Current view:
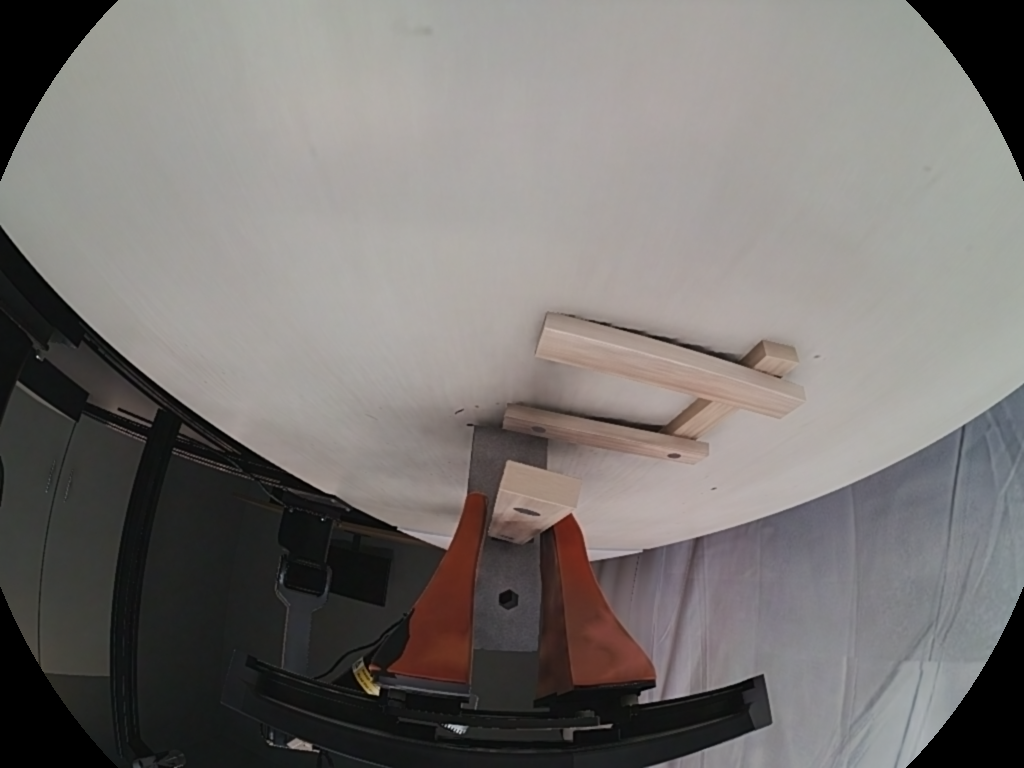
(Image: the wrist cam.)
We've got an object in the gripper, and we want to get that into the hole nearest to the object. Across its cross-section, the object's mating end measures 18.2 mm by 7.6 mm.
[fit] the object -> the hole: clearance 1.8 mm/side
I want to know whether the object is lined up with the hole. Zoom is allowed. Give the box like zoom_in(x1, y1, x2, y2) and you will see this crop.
zoom_in(450, 470, 550, 570)
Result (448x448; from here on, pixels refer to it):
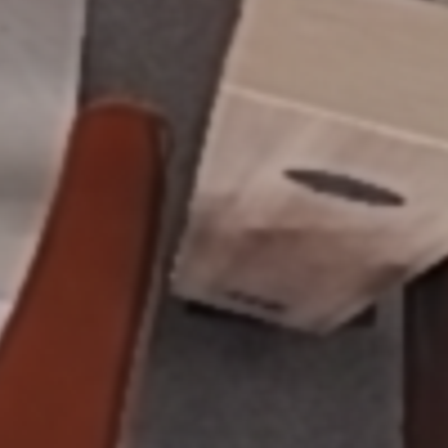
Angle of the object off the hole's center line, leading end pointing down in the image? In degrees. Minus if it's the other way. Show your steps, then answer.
Leading end at (254, 283)
50 mm back along its center line: (295, 225)
If it were straight, that would be at (304, 230)
The difference has a component of 5.6 px up in the image
At about 11.58 px/mm, that's 5.6 / 11.58 = 0.5 mm
Its tail end leans asin(0.5 / 50) = 1° that way, so its leading end points down in the image
So: 1
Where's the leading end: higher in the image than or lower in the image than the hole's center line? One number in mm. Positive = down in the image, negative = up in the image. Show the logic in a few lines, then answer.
Leading end at (254, 283), hole at (283, 275)
Gap along the axis ≈ 3.6 mm
Pushed straight in, it lands at (251, 286)
Its miss has a component of 11.5 px down in the image
Scale that way ≈ 8.51 px/mm
Offset = 11.5 / 8.51 = 1.4 mm
So: 1.4
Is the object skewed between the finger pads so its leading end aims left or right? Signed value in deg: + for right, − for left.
0
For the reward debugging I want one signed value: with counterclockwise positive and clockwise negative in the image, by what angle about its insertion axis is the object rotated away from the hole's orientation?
-11°
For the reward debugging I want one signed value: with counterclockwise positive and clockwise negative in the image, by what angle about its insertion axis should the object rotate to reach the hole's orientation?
11°
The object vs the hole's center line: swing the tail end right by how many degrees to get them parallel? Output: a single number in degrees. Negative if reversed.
1
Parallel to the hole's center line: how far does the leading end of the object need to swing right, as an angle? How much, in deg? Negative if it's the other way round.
-1
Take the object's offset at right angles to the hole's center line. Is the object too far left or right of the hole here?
left
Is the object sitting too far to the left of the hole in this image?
Yes
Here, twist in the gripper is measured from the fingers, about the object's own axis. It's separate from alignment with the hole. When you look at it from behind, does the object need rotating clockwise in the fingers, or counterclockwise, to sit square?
counterclockwise
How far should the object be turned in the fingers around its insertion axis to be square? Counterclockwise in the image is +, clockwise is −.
11°
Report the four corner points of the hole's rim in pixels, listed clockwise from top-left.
(193, 220), (380, 235), (375, 328), (185, 315)
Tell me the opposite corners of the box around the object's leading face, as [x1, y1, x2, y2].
[167, 231, 340, 335]
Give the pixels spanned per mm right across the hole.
8.7
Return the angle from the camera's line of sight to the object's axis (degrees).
7
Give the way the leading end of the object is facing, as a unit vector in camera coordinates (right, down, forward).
[-0.08, 0.47, 0.88]
